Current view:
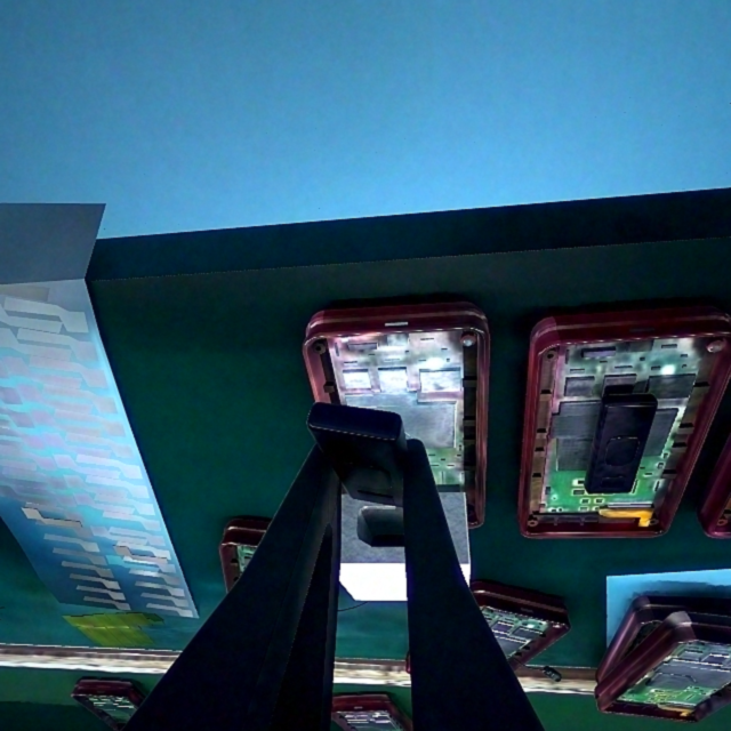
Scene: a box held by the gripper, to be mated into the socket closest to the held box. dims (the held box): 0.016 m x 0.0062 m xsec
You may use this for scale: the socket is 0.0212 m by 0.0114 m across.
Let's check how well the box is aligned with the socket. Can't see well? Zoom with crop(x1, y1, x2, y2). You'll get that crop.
crop(290, 280, 560, 550)
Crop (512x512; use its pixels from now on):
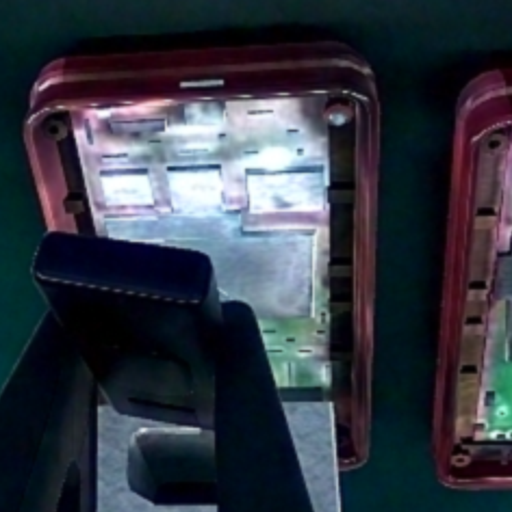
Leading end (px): [176, 405]
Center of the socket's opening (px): [198, 465]
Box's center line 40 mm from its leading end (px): [129, 287]
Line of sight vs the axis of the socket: 18°
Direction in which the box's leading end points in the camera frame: [0.14, 0.48, 0.86]
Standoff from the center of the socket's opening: 23.5 mm
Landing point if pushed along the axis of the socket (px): [195, 463]
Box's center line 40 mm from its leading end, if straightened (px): [124, 250]

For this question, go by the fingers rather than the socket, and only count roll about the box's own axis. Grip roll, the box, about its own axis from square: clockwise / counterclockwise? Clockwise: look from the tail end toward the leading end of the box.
Clockwise

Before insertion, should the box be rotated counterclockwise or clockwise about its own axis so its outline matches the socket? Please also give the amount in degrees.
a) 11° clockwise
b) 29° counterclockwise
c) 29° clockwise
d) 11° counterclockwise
d

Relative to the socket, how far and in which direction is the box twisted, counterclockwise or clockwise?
It's twisted 11° clockwise.

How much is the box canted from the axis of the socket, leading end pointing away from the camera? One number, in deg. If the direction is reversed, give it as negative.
5

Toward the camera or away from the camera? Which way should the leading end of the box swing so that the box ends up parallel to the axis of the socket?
Toward
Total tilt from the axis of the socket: 6°
